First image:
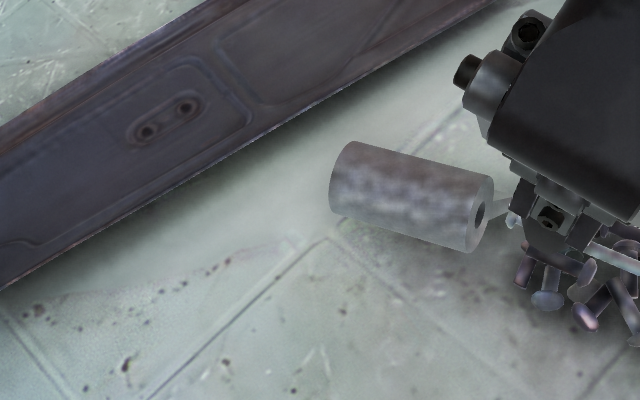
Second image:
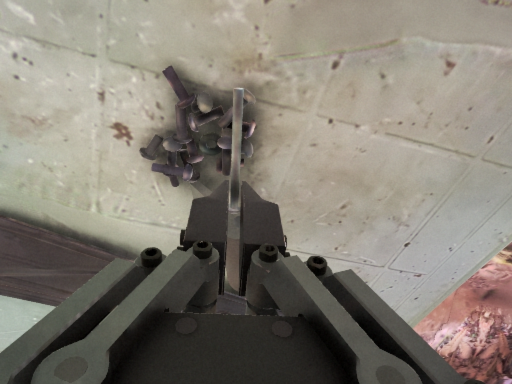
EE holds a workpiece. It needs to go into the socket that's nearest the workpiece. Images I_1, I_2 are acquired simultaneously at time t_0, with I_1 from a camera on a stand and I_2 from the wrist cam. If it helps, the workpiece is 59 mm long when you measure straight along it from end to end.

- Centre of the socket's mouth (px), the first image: [480, 215]
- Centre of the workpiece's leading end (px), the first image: [508, 213]
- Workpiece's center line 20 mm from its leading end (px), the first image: [576, 242]
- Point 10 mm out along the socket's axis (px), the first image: [514, 224]
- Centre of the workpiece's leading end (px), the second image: [233, 211]
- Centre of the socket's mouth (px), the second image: [241, 221]
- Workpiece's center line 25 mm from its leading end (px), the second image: [235, 166]
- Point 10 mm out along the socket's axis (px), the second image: [239, 206]
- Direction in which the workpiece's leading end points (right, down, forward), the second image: [-0.06, 0.78, 0.63]
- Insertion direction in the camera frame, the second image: [0.06, 0.75, 0.66]
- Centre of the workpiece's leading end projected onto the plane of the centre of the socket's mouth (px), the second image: [235, 222]
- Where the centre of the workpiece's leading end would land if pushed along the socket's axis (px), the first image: [483, 206]
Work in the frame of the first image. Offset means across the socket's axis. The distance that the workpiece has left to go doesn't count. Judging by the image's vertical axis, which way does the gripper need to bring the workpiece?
Down
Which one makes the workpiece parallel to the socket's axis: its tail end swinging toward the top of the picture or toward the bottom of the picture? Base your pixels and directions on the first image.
Up
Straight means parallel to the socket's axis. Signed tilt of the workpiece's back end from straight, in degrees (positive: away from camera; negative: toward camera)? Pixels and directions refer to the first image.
-2°
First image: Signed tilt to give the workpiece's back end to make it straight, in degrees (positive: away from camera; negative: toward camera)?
+2°
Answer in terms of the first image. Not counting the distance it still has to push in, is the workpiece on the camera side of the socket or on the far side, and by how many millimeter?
On the far side, 1.2 mm.
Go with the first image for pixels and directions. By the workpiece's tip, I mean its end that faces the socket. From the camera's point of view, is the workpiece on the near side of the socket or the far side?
The far side.
